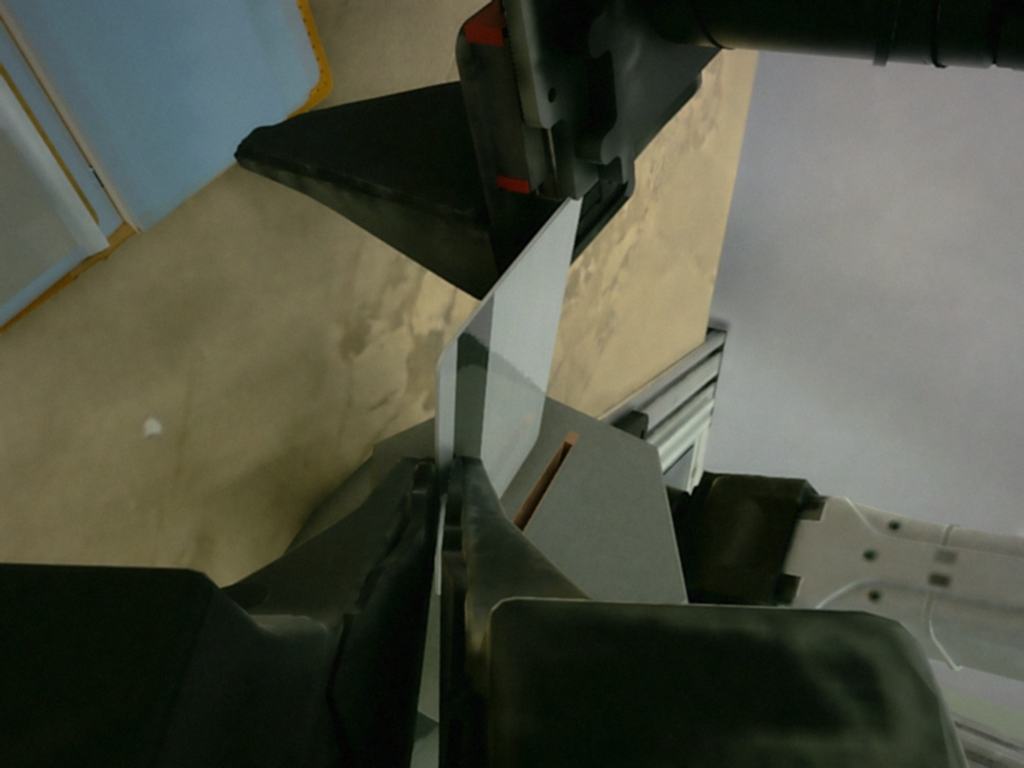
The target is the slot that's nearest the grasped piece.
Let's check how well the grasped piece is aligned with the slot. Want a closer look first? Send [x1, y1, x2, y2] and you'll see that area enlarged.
[200, 200, 730, 730]
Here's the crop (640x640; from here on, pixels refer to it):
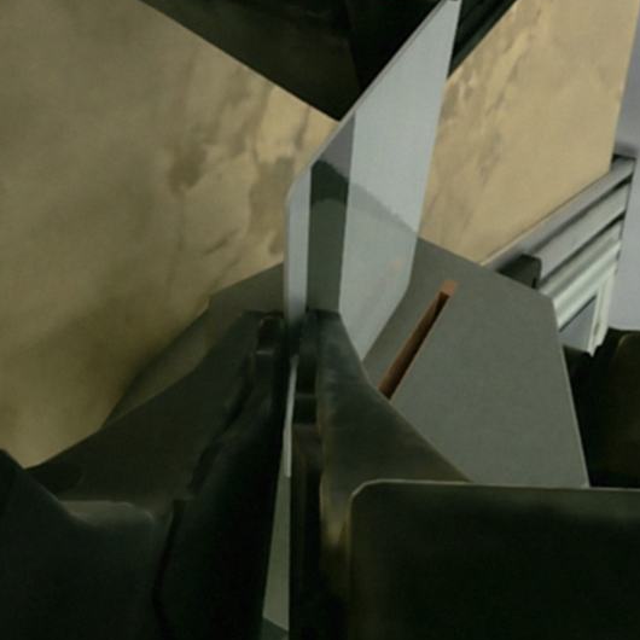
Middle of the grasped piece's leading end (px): (350, 376)
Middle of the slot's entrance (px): (389, 384)
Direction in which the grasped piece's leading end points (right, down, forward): [-0.08, 0.64, 0.77]
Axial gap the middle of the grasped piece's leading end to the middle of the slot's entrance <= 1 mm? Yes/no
No
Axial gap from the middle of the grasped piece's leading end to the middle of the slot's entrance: 5.0 mm
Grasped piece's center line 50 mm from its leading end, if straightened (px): (369, 234)
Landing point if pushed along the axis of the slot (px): (349, 388)
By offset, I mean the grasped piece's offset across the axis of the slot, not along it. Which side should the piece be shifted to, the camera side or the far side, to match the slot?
The far side, 2.7 mm.
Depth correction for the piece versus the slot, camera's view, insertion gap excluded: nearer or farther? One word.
farther
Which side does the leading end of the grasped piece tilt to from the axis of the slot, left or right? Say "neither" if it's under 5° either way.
neither
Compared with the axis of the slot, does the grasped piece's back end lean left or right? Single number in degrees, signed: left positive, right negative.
1
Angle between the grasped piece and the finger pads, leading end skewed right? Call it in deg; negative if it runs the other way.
-1
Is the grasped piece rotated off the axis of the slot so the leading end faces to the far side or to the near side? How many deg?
Near side, 1°
